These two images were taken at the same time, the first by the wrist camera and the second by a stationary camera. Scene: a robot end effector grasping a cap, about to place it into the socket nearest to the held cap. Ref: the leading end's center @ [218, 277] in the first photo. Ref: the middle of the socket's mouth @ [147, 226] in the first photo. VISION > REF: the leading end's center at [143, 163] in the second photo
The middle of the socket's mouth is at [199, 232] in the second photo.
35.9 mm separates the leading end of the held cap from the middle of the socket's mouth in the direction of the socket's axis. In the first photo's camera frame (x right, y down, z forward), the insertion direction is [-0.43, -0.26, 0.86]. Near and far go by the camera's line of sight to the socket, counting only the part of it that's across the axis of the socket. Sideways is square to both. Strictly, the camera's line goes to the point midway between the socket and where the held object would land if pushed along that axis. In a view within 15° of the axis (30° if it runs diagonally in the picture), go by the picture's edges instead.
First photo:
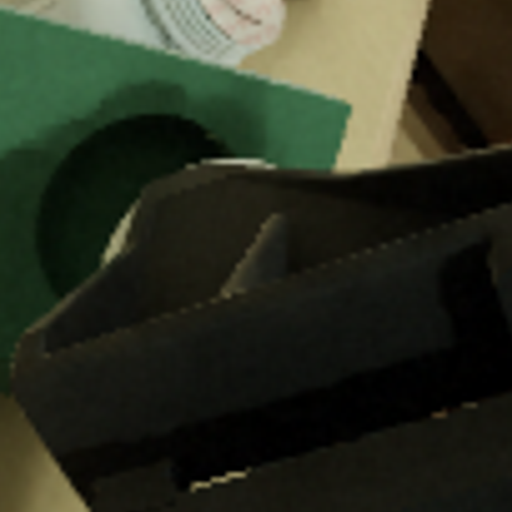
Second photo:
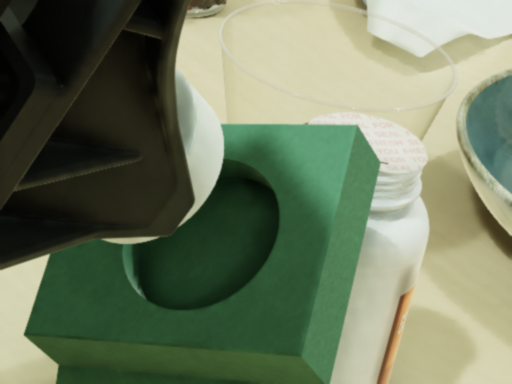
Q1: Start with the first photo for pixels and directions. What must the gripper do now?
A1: Tilt the cap's back end 4.4° up in the image, pivoting on its leading end. Then slide it straight in.
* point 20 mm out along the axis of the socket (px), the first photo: [183, 255]
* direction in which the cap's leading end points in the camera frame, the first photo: [-0.42, -0.33, 0.84]
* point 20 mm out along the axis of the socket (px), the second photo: [168, 196]
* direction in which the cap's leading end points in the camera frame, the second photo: [0.37, 0.42, 0.83]
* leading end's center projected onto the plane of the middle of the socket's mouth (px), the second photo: [200, 230]
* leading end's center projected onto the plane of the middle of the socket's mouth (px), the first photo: [148, 222]
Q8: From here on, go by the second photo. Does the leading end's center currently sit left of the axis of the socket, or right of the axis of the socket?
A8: right
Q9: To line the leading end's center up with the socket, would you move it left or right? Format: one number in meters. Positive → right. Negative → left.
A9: -0.001
